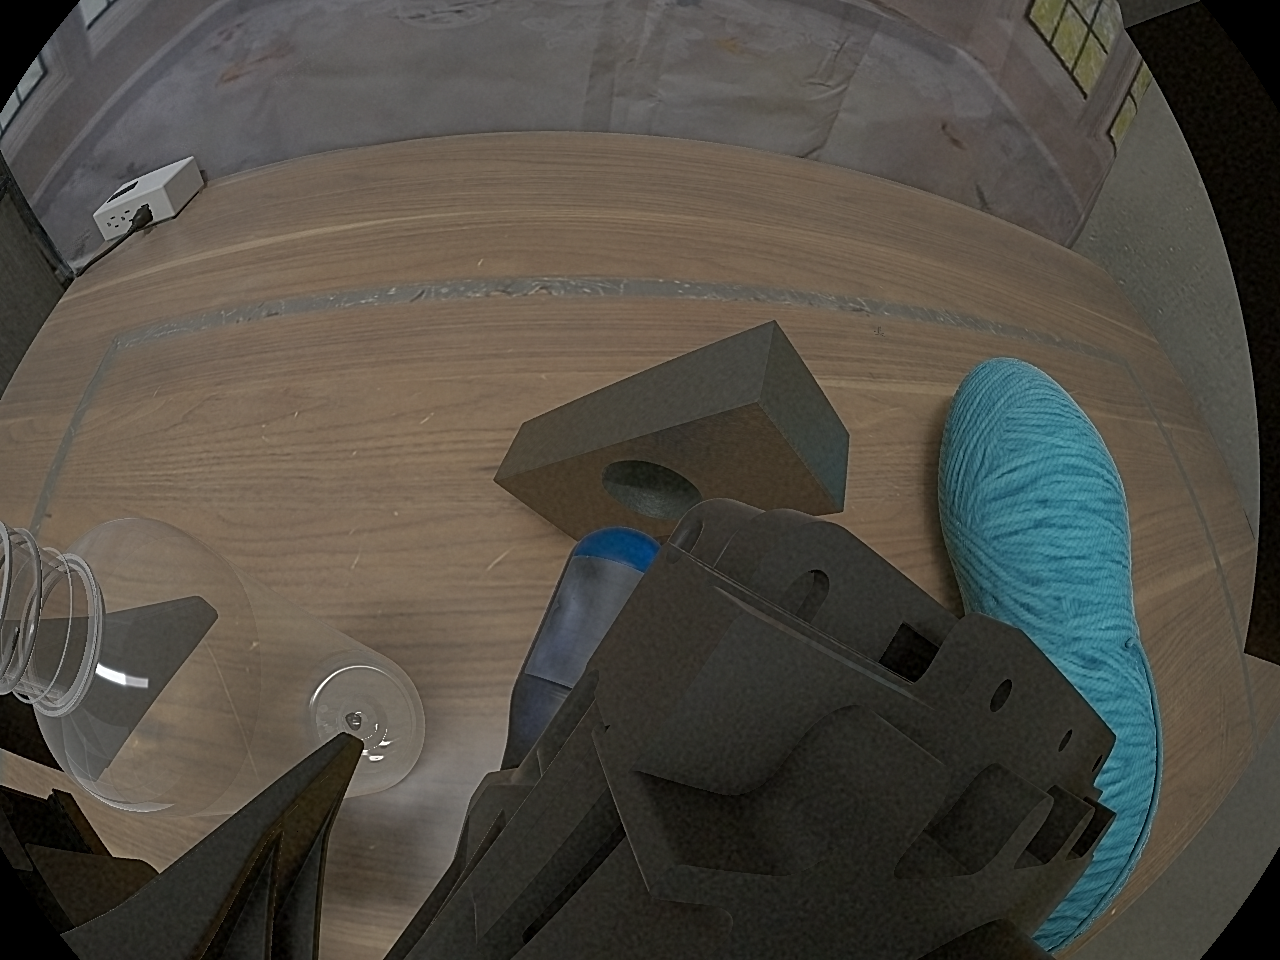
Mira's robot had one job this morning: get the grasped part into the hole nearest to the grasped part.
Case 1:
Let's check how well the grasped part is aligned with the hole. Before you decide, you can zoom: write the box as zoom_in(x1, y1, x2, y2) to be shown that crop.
zoom_in(470, 410, 760, 700)
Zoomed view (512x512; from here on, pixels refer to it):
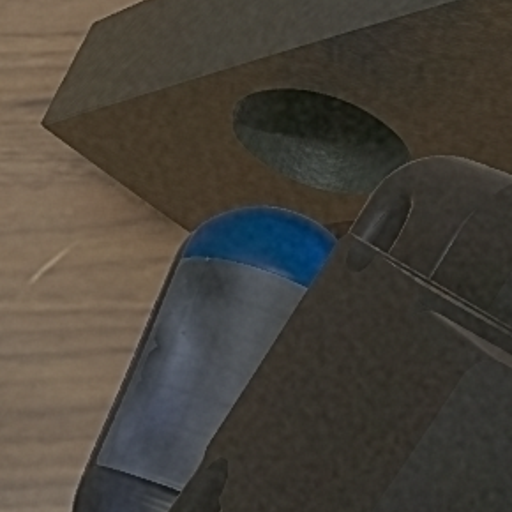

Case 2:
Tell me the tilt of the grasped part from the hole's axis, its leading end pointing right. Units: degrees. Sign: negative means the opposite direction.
1

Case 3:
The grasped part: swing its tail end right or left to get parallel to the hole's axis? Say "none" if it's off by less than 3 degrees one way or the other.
none

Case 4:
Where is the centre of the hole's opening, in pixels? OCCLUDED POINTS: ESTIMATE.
[320, 145]

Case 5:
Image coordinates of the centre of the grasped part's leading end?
[292, 224]

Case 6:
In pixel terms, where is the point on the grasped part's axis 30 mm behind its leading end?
[234, 379]

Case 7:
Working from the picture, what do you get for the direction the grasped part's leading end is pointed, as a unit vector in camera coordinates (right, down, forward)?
[0.31, -0.81, 0.50]

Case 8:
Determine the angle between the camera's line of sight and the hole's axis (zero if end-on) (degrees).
61 degrees

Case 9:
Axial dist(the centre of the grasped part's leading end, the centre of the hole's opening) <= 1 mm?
no

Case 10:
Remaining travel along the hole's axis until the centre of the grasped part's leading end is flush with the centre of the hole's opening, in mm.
17 mm

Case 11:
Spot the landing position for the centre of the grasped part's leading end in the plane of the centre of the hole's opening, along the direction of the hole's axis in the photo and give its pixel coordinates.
[319, 145]

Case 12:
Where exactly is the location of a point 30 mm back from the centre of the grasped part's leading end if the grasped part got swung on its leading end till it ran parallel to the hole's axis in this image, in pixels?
[238, 381]
